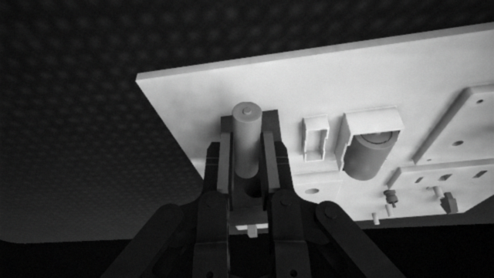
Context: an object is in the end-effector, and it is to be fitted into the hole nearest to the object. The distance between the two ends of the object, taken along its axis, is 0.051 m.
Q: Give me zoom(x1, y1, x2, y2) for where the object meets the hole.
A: zoom(190, 100, 320, 230)
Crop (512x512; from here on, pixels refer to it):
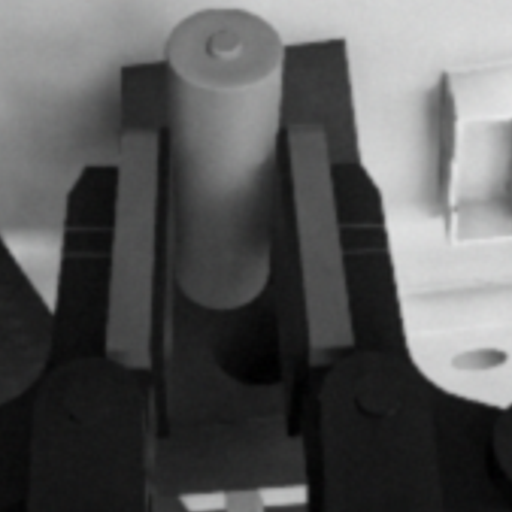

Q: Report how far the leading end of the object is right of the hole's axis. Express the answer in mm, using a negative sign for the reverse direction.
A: -2.9

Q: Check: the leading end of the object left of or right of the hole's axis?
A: left

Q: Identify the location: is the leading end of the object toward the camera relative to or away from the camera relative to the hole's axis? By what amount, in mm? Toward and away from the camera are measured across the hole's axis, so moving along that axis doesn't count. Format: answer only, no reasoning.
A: away, 8.0 mm

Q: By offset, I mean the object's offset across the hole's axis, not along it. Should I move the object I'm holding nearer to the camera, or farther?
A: I should move it nearer.

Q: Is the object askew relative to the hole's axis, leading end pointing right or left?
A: left

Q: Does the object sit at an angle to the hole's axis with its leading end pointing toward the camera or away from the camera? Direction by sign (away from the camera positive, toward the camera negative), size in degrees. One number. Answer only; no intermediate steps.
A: -5

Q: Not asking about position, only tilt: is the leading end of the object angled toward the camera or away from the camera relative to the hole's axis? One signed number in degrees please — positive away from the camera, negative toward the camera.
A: -5

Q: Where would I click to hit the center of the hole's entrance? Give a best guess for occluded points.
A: x=261, y=333

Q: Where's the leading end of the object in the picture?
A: x=221, y=272

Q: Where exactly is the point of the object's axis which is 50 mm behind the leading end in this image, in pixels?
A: x=224, y=46

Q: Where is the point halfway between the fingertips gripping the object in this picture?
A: x=223, y=204

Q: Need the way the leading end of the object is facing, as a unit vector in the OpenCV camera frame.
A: [-0.01, 0.65, 0.76]

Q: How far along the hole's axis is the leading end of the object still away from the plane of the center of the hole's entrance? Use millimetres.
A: 10.1 mm

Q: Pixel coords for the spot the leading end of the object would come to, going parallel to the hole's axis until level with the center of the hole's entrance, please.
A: x=231, y=298

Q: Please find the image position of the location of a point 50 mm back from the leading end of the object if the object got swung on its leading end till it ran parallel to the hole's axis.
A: x=157, y=93

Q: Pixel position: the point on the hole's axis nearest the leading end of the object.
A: x=253, y=308
